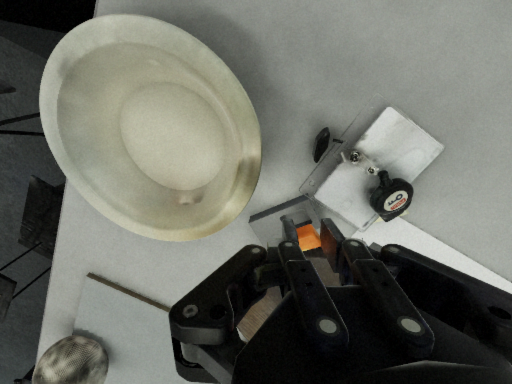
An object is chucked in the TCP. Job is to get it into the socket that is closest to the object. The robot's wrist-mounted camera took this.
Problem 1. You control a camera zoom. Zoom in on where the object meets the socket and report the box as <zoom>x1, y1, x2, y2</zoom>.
<zoom>260, 180, 360, 280</zoom>
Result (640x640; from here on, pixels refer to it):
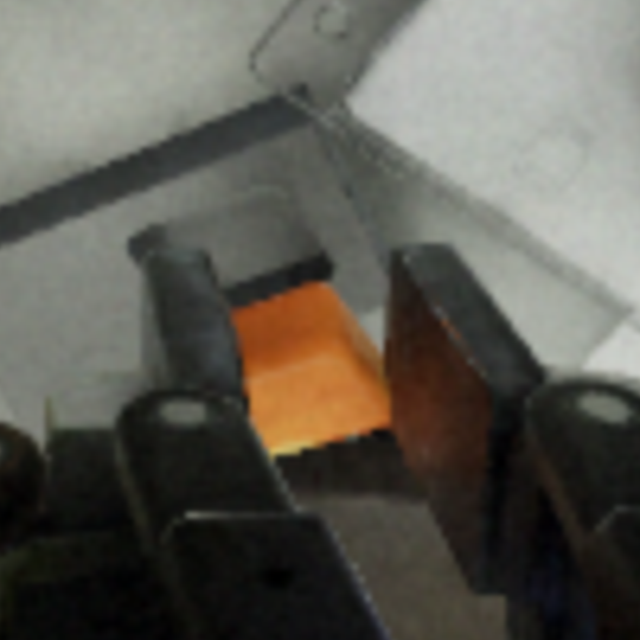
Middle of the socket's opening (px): (230, 258)
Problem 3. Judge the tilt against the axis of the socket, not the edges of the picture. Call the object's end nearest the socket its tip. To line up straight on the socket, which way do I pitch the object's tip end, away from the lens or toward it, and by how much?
Away from the lens, 7°
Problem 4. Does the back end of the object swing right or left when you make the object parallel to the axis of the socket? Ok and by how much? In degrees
1° left
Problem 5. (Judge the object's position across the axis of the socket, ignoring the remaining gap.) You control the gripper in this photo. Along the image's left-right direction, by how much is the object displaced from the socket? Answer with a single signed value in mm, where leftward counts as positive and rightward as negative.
-5.2 mm
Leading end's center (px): (277, 340)
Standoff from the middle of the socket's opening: 19.9 mm
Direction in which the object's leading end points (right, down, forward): [0.08, -0.55, 0.83]
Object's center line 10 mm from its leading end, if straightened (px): (283, 391)
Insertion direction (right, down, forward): [0.12, -0.44, 0.89]
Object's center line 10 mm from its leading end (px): (285, 399)
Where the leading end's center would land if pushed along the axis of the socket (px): (268, 252)
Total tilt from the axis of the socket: 7°
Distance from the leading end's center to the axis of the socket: 5.2 mm
